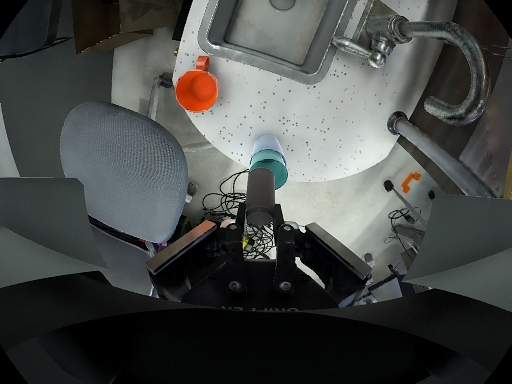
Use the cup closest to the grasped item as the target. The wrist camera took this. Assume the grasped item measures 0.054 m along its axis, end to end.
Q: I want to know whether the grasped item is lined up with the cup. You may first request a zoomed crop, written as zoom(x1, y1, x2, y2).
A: zoom(160, 90, 320, 250)
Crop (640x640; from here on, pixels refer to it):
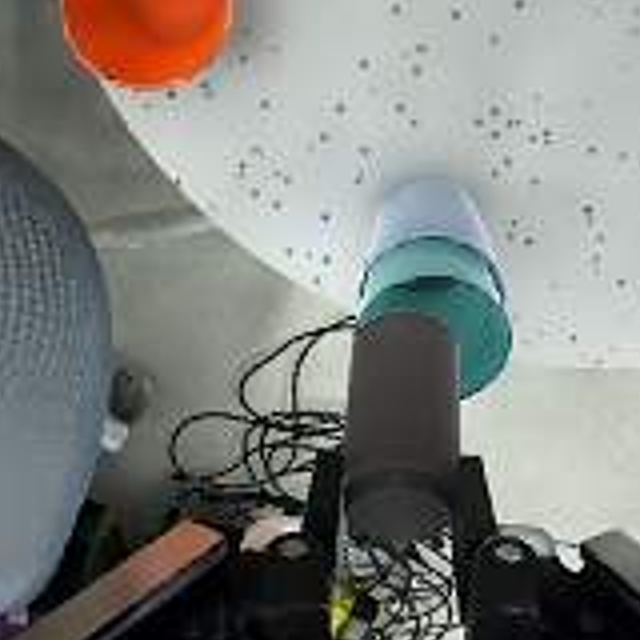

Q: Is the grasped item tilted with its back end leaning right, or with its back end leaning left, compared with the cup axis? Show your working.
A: Leading end at (406, 339)
50 mm back along its center line: (399, 502)
If it were straight, that would be at (407, 469)
The difference has a component of 9.9 px left
At about 4.59 px/mm, that's 9.9 / 4.59 = 2.2 mm
Its back end leans asin(2.2 / 50) = 3° that way, so its leading end points right
=> left

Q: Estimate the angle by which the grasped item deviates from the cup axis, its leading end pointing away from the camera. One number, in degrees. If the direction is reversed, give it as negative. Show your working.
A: Leading end at (406, 339)
50 mm back along its center line: (399, 502)
If it were straight, that would be at (407, 469)
The difference has a component of 37.2 px farther from the camera
At about 3.33 px/mm, that's 37.2 / 3.33 = 11.2 mm
Its back end leans asin(11.2 / 50) = 13° that way, so its leading end points closer to the camera
=> -13

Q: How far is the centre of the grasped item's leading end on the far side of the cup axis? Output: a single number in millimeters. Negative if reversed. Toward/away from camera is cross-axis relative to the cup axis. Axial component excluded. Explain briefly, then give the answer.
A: Leading end at (406, 339), cup at (432, 344)
Gap along the axis ≈ 27.1 mm
Pushed straight in, it lands at (405, 288)
Its miss has a component of 56.5 px closer to the camera
Scale that way ≈ 2.88 px/mm
Offset = 56.5 / 2.88 = 19.6 mm
=> -19.6
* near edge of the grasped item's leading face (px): (403, 305)
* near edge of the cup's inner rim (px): (430, 277)
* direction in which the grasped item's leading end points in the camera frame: [0.05, -0.78, 0.63]
